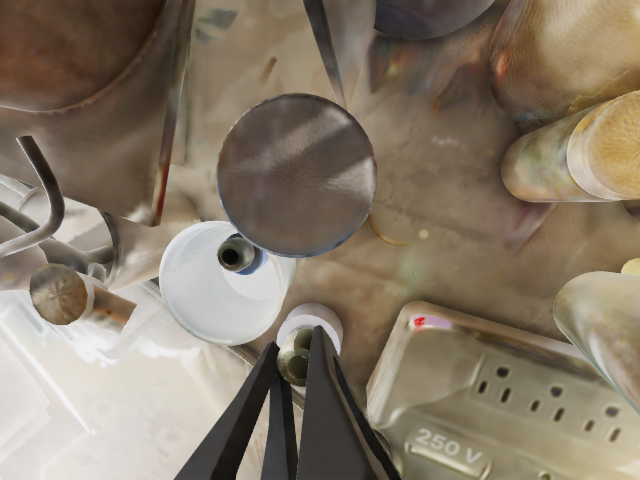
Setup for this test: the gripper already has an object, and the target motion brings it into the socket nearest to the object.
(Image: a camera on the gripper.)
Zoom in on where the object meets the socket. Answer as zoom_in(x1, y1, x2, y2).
zoom_in(250, 260, 380, 390)
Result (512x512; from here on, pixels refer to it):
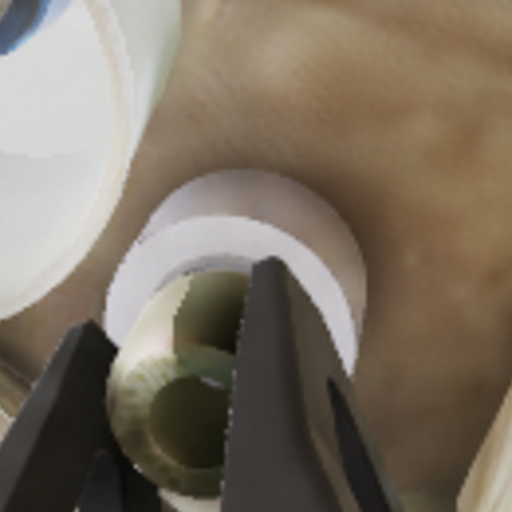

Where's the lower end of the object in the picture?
[224, 346]

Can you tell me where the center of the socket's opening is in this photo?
[228, 335]

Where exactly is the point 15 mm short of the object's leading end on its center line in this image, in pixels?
[201, 413]

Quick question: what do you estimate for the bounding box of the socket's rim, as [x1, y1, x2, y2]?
[152, 262, 305, 408]

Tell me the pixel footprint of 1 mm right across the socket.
6.2

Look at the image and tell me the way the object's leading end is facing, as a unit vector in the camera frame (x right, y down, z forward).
[0.14, -0.15, 0.98]

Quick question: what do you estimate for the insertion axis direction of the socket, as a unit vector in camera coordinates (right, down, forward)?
[0.16, -0.14, 0.98]

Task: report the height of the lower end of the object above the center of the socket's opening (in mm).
29 mm

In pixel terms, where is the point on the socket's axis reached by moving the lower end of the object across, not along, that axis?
[186, 444]

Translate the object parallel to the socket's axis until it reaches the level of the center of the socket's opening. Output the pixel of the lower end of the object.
[261, 251]

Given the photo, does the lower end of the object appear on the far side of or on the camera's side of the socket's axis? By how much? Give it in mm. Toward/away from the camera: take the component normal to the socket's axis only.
camera's side, 16 mm

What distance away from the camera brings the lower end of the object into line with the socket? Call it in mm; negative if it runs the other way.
16
